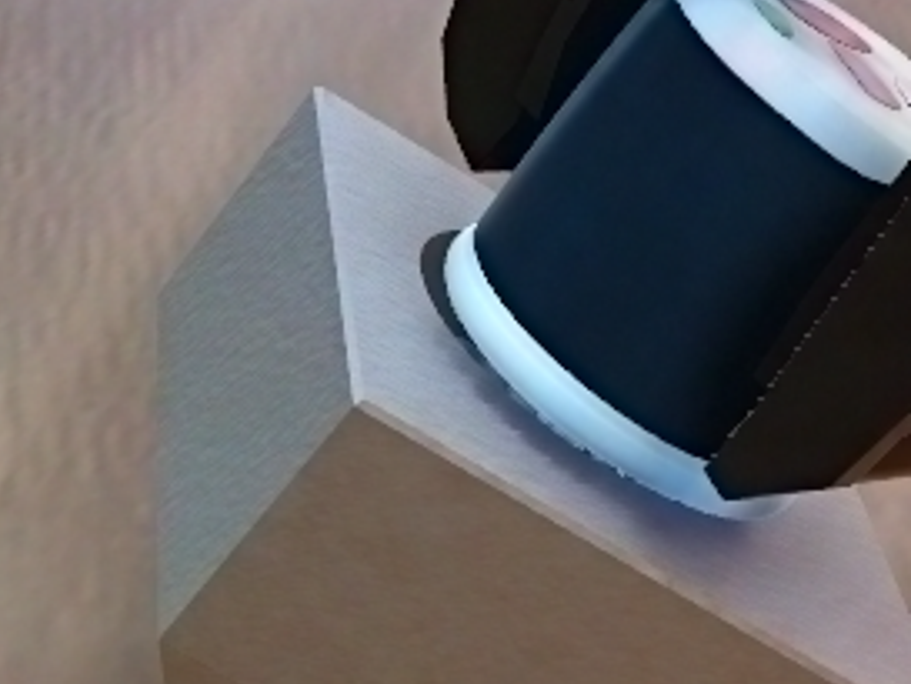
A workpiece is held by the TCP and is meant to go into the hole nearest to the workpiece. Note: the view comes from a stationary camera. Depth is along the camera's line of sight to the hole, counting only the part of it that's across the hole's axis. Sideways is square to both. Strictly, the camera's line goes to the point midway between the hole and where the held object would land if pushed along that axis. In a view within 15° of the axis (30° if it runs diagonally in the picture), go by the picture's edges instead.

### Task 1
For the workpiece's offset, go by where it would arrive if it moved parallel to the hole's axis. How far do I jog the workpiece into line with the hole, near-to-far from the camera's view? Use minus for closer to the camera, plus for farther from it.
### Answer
+8.5 mm

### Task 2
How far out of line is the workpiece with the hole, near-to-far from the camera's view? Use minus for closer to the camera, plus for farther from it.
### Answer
-8.5 mm

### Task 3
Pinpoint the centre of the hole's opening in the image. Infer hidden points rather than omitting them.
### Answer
[593, 366]

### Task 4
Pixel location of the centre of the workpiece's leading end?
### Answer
[606, 380]

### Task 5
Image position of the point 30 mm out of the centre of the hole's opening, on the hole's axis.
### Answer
[853, 74]

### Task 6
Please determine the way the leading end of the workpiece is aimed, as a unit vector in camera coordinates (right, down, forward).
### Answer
[-0.50, 0.69, 0.52]

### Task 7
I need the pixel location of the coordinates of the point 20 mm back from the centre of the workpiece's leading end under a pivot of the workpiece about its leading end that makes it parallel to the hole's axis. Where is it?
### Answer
[783, 183]

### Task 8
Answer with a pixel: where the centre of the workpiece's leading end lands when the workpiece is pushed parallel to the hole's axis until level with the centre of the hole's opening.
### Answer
[584, 404]
